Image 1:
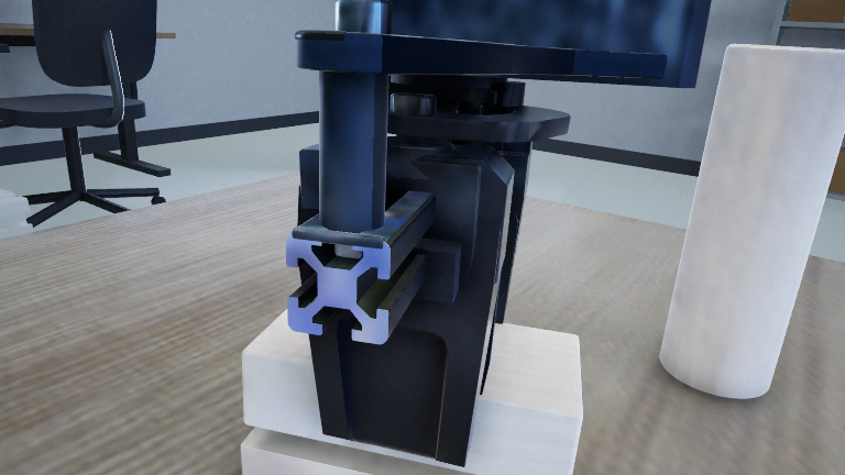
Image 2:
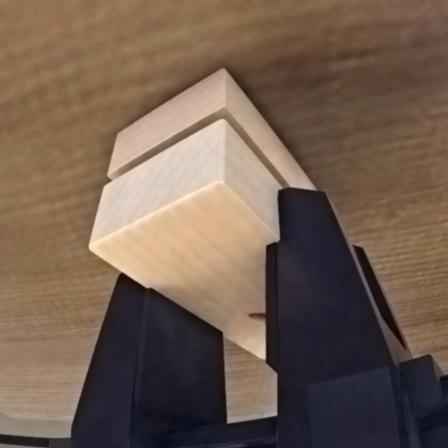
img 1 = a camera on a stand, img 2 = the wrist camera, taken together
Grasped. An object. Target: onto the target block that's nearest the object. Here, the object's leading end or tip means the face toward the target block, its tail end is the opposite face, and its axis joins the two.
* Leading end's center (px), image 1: (415, 412)
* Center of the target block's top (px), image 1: (408, 427)
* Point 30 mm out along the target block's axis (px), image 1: (416, 294)
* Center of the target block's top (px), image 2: (244, 225)
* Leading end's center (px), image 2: (247, 237)
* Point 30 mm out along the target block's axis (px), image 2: (251, 346)
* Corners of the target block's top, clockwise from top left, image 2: (105, 177), (225, 105), (352, 262), (256, 298)
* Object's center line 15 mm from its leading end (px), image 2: (248, 296)
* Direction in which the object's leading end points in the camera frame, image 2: [-0.01, -0.76, 0.65]
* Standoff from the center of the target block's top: 5.0 mm
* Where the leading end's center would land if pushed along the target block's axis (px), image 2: (246, 220)
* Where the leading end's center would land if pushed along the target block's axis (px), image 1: (414, 432)
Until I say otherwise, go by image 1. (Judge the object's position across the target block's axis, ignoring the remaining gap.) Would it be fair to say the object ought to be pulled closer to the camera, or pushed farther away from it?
pushed
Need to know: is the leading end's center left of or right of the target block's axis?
Right
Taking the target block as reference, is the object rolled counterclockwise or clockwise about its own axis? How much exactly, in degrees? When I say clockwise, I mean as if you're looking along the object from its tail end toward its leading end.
0°
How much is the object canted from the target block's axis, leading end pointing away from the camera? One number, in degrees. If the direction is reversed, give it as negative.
-1
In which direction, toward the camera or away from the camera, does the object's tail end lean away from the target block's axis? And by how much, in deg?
Away, 1°
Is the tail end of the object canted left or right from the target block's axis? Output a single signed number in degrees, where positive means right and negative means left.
1
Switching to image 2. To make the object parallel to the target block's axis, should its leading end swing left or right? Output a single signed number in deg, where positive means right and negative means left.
-1
